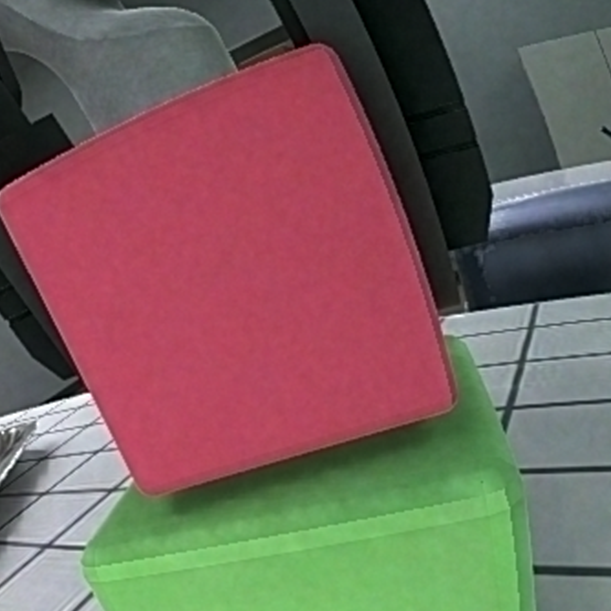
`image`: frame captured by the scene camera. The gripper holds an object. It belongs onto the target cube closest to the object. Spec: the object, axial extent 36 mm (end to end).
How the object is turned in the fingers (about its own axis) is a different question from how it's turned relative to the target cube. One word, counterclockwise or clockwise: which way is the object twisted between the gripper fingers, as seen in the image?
counterclockwise
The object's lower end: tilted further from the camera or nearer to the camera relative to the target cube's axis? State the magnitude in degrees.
further, 0.6°
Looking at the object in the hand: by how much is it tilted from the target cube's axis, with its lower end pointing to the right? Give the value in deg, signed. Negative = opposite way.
0.3
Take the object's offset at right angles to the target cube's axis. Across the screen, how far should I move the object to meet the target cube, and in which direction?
1.0 mm to the left
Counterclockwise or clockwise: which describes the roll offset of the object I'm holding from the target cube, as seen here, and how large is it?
Counterclockwise, 7.0°.
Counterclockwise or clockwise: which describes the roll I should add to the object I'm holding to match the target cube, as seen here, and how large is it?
Clockwise, 7.0°.
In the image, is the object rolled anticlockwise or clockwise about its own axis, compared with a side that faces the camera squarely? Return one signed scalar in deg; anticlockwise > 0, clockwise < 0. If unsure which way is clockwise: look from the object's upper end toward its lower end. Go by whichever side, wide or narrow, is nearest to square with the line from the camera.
-7.1
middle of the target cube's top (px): (297, 420)
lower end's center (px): (297, 399)
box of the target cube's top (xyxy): [69, 326, 512, 554]
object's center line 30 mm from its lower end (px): (203, 172)
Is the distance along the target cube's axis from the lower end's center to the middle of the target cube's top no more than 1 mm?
no
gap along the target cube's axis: 2.9 mm
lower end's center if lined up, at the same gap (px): (289, 400)
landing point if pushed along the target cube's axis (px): (305, 419)
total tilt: 0.7°
